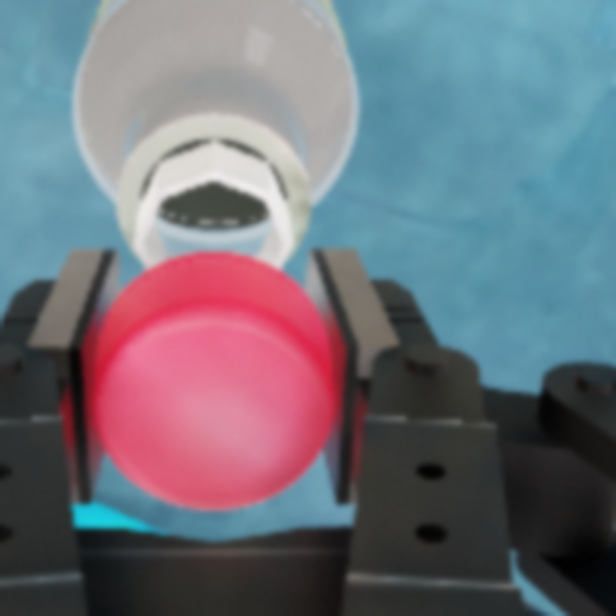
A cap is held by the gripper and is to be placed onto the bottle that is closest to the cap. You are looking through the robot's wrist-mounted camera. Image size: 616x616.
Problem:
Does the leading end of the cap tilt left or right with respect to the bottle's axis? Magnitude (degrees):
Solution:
0 deg
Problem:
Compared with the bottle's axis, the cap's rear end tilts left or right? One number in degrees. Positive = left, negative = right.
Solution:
0
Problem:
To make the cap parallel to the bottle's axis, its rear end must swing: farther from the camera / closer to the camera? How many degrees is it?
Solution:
farther, 7 deg
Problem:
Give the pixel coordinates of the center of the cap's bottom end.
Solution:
[213, 358]
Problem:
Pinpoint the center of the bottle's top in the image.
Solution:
[213, 243]
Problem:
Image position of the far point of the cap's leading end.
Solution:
[211, 456]
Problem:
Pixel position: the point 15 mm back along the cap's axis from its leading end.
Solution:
[213, 414]
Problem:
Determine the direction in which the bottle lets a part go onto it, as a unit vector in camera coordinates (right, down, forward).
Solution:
[0.01, -0.45, 0.89]
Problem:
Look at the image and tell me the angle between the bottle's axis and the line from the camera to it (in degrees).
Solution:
27 deg
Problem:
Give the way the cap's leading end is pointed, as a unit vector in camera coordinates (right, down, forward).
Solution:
[0.00, -0.34, 0.94]
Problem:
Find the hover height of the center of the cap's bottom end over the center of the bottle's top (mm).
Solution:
31.9 mm
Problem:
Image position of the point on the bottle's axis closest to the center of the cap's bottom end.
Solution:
[211, 354]
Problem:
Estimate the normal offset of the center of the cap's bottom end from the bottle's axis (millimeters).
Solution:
0.7 mm
